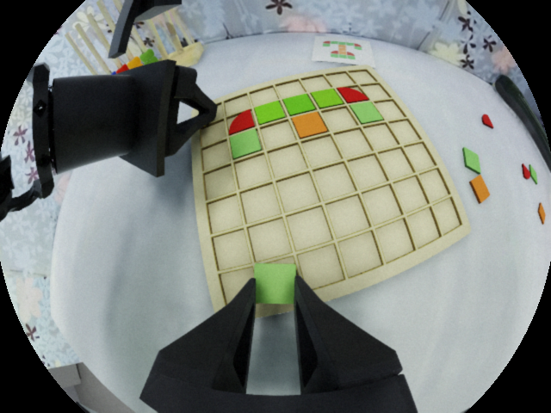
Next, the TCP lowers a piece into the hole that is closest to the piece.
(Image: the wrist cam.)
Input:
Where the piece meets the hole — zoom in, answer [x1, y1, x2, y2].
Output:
[220, 220, 320, 320]
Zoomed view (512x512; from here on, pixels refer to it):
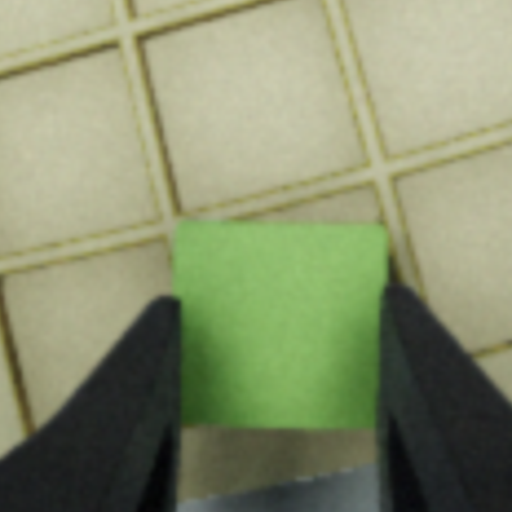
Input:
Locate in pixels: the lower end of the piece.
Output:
[280, 322]
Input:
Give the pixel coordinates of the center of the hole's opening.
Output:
[300, 302]
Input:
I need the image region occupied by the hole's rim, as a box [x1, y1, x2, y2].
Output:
[181, 182, 424, 416]
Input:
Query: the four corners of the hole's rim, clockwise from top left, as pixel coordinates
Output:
[181, 233], [372, 182], [424, 369], [228, 416]
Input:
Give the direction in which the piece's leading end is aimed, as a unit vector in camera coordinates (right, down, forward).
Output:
[0.06, 0.23, 0.97]
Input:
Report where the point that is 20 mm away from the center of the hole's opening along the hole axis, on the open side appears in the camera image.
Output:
[276, 315]
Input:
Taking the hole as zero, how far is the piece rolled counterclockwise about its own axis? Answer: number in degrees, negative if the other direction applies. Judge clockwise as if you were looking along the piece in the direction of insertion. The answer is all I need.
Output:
-16
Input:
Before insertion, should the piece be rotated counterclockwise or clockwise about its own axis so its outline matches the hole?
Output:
Counterclockwise
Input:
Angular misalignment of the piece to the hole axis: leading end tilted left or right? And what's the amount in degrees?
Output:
Unclear from this view: probably between 22 degrees left and 13 degrees right. A closer look or another angle would help.
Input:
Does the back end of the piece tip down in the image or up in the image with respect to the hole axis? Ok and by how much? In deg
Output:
Can't tell exactly from this view: probably between 15 degrees up and 20 degrees down. I'd look again from closer, or from another side.
